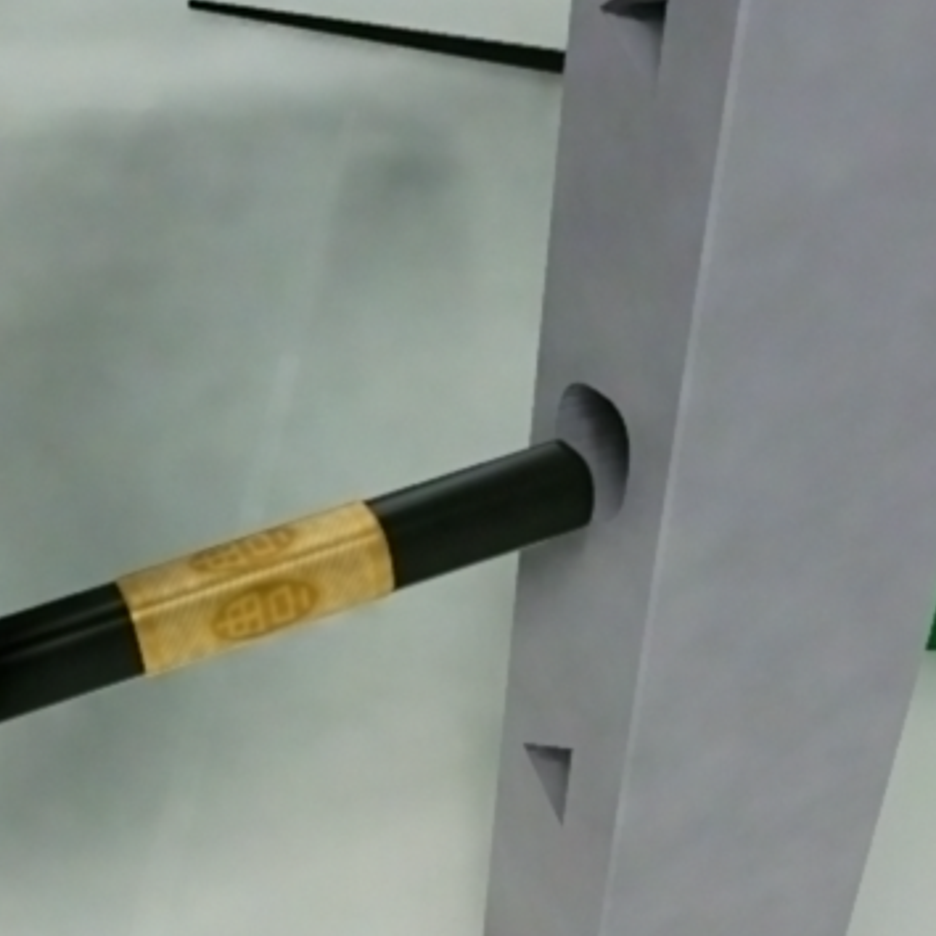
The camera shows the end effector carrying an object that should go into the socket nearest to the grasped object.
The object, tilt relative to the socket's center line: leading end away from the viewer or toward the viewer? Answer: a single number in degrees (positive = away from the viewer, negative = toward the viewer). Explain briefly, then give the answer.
If it were straight, the object would be seen about 59° from end-on
It's seen about 67° from end-on
Its tail end leans 67 - 59 = 8° away from the viewer, so its leading end points toward the viewer
So: -8

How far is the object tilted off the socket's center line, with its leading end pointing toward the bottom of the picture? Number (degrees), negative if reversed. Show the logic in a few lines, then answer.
Leading end at (579, 480)
30 mm back along its center line: (217, 599)
If it were straight, that would be at (220, 556)
The difference has a component of 42.3 px toward the bottom of the picture
At about 13.67 px/mm, that's 42.3 / 13.67 = 3.1 mm
Its tail end leans asin(3.1 / 30) = 6° that way, so its leading end points toward the top of the picture
So: -6

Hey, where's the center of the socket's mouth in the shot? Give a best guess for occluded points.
(590, 452)

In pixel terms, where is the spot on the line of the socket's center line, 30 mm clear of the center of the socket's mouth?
(234, 525)

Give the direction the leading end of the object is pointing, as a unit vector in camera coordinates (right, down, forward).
[0.94, -0.32, 0.15]

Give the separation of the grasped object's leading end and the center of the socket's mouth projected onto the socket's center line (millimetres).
1.7

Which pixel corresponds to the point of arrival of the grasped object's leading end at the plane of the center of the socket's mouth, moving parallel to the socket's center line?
(597, 476)

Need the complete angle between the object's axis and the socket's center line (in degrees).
10
